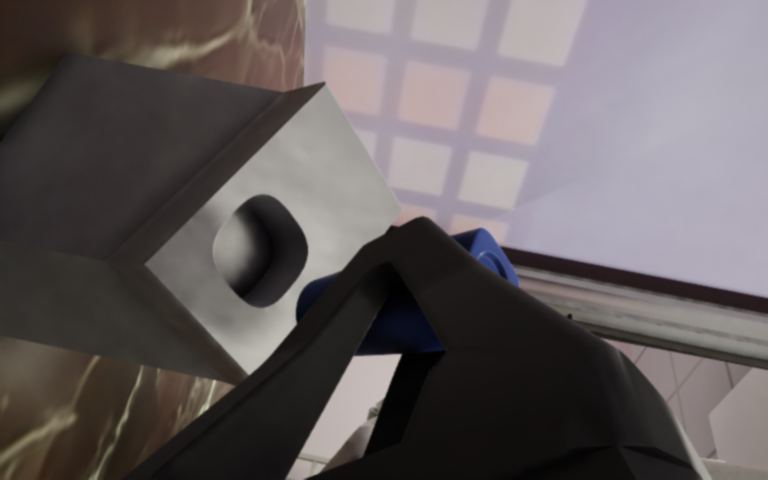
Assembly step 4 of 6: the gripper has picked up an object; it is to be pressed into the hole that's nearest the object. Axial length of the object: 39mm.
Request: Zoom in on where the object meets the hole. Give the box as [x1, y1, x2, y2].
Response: [180, 110, 530, 460]
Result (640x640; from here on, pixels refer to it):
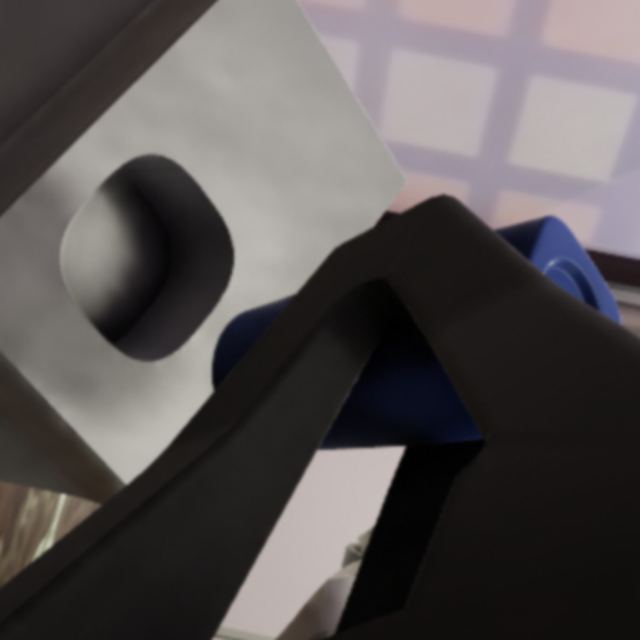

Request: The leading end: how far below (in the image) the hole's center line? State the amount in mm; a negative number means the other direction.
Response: 13

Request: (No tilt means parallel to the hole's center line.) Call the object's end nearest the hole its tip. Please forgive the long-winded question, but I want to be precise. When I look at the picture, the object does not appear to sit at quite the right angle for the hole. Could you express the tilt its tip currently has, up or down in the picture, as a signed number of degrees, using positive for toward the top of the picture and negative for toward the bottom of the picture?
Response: -14°

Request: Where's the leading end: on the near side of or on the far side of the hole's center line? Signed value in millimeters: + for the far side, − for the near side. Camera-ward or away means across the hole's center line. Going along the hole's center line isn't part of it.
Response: 7

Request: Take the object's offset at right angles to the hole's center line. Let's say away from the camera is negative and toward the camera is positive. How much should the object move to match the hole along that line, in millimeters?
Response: +7 mm

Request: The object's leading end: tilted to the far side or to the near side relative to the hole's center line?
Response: Near side

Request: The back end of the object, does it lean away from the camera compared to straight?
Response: Yes

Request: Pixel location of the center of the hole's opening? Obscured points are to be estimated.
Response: (152, 257)

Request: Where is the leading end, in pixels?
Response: (263, 380)

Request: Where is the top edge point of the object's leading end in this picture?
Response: (258, 309)

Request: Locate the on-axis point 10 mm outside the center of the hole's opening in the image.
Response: (205, 259)

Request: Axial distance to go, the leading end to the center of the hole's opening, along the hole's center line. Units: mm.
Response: 14 mm

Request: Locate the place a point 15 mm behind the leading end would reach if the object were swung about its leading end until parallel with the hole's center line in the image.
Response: (359, 394)

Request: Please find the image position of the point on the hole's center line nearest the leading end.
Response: (228, 260)
